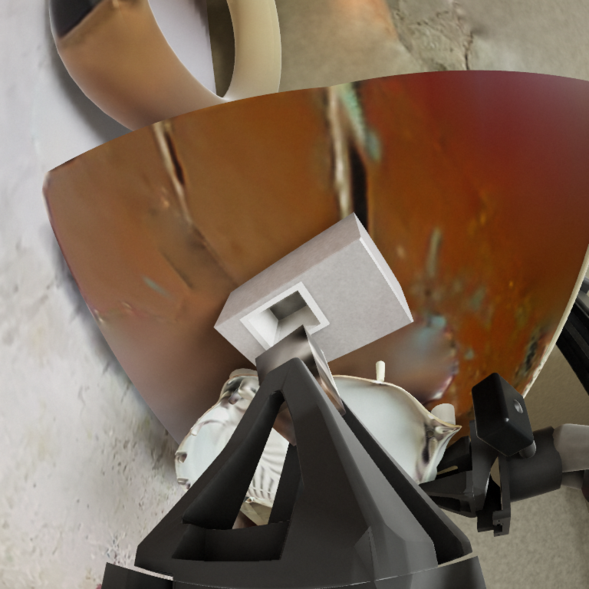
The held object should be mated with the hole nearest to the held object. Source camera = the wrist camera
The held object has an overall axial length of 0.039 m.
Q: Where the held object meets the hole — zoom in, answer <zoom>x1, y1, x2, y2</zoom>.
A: <zoom>210, 270, 360, 420</zoom>
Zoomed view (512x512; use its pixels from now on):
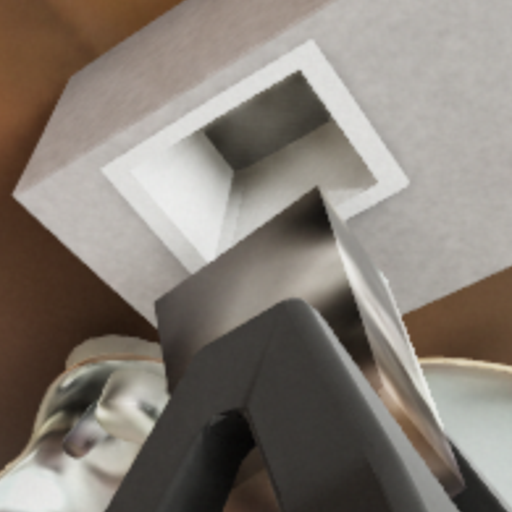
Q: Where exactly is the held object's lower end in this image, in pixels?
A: (270, 291)
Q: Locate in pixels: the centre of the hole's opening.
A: (253, 177)
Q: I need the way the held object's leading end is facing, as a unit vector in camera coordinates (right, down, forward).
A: [-0.11, -0.39, 0.91]
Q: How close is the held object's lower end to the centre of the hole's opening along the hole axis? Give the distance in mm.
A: 16.6 mm
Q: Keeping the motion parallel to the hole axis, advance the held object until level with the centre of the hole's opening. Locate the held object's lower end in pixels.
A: (283, 209)
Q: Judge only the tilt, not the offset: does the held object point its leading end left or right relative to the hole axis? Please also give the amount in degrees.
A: 10° left
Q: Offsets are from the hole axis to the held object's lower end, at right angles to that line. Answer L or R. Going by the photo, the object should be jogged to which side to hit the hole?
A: L
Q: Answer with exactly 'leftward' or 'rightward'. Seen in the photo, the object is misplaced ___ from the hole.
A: rightward
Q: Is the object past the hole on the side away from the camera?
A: Yes
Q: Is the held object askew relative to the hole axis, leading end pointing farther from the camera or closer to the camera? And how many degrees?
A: 12° farther
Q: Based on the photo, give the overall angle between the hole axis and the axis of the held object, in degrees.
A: 16
